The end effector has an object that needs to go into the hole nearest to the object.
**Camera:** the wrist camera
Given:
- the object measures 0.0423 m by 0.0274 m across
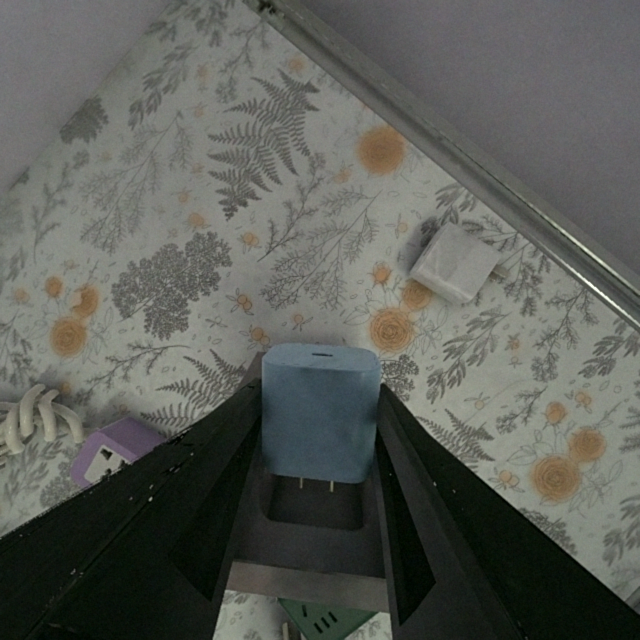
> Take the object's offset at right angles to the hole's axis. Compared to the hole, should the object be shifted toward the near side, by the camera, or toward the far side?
Toward the far side, 3 mm.
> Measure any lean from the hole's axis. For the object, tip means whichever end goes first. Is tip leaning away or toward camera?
toward
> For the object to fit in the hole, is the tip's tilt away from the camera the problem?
No
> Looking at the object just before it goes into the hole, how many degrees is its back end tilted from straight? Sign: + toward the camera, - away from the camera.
-18.1°
